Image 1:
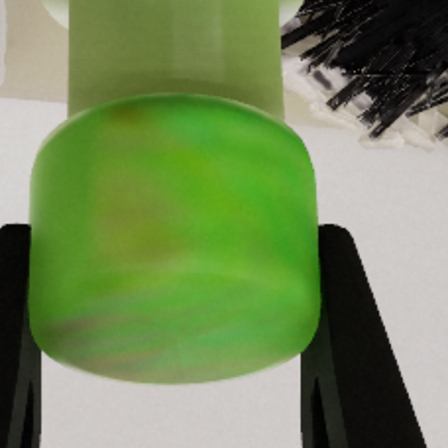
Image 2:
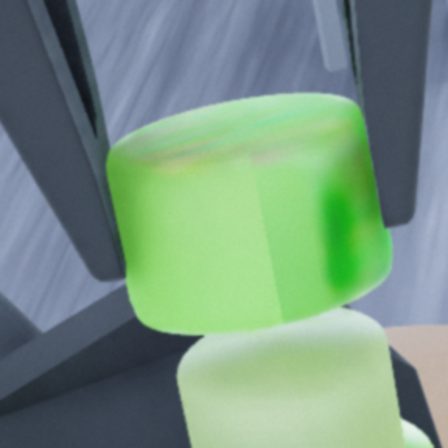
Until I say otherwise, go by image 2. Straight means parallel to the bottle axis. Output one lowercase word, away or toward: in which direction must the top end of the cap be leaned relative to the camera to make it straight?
toward
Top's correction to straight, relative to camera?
10° toward the camera.
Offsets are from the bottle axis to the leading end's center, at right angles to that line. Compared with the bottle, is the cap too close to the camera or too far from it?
Too far
